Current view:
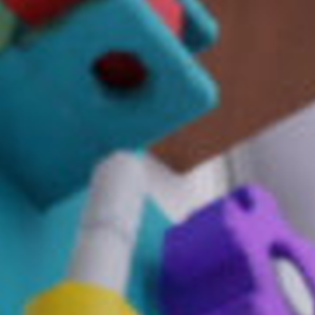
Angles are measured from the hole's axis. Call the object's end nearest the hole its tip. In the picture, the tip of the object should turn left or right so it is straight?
left
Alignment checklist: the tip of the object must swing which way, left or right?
left
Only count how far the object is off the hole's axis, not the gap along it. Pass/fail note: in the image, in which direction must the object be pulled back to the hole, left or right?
Left
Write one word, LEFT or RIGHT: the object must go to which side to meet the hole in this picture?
LEFT
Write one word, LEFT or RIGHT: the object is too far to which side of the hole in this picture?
RIGHT
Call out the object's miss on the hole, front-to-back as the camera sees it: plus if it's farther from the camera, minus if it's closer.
+2 mm
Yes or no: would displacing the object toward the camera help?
Yes
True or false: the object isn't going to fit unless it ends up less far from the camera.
True
